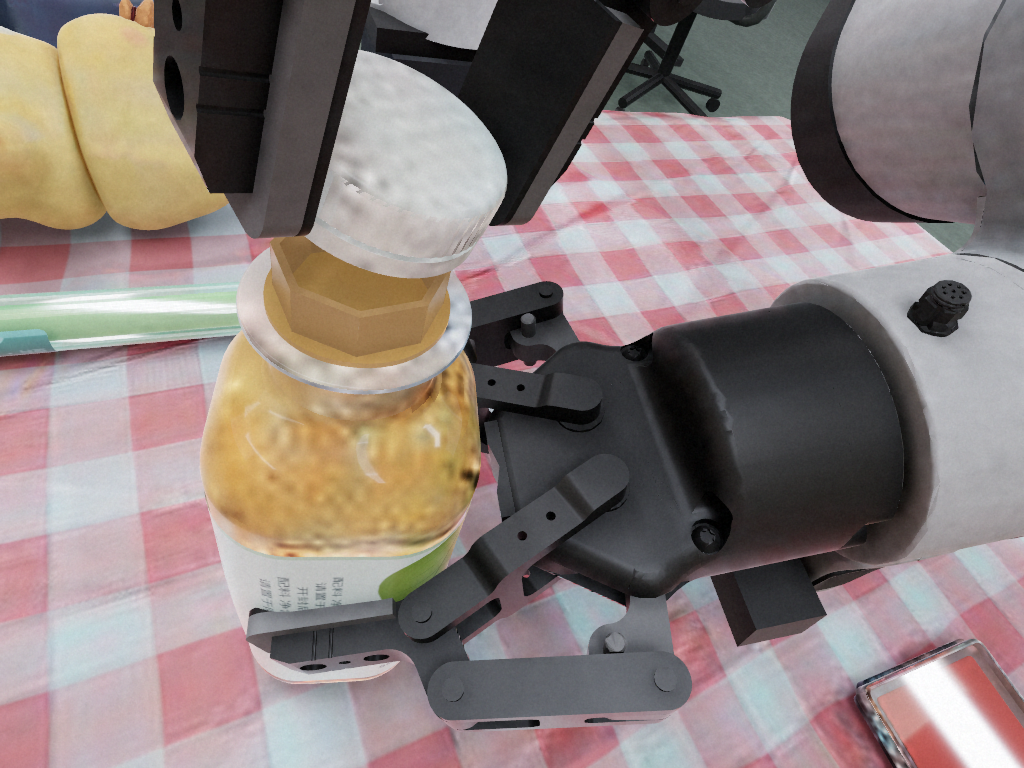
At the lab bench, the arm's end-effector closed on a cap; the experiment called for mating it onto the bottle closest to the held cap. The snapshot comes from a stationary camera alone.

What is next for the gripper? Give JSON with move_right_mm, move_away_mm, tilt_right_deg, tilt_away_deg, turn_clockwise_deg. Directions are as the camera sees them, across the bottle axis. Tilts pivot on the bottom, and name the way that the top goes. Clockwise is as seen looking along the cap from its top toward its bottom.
{"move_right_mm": -1.2, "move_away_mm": -3.0, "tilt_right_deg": -14, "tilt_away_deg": 4, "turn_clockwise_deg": 0}
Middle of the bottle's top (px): [364, 254]
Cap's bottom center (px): [376, 193]
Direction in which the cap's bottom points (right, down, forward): [-0.48, 0.52, 0.70]
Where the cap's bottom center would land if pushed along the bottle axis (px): [371, 243]
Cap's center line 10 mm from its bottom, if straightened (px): [381, 136]
